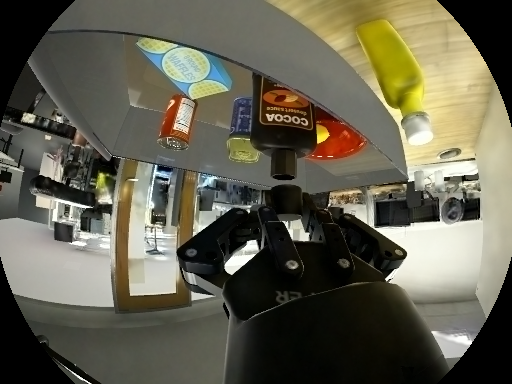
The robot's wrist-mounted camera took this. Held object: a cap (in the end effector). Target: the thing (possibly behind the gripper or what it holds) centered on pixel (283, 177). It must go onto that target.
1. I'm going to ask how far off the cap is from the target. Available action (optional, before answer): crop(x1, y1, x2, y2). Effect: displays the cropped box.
crop(230, 140, 330, 240)
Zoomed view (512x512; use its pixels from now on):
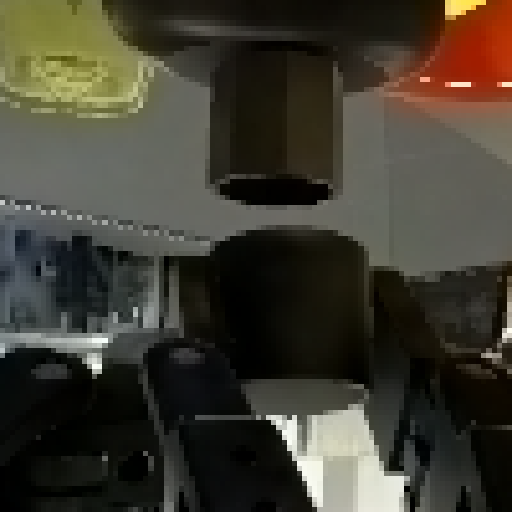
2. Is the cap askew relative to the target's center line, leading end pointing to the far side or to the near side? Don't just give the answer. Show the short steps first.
If it were straight, the cap would be seen about 79° from end-on
It's seen about 68° from end-on
Its tail end leans 79 - 68 = 11° to the near side, so its leading end points to the far side
Answer: far side
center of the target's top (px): (275, 192)
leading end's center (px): (287, 259)
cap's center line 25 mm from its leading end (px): (286, 391)
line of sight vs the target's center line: 75 degrees
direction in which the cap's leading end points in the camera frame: [0.06, -0.93, 0.36]
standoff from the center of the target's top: 11.8 mm
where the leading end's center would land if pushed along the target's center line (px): (289, 196)
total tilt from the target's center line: 11 degrees
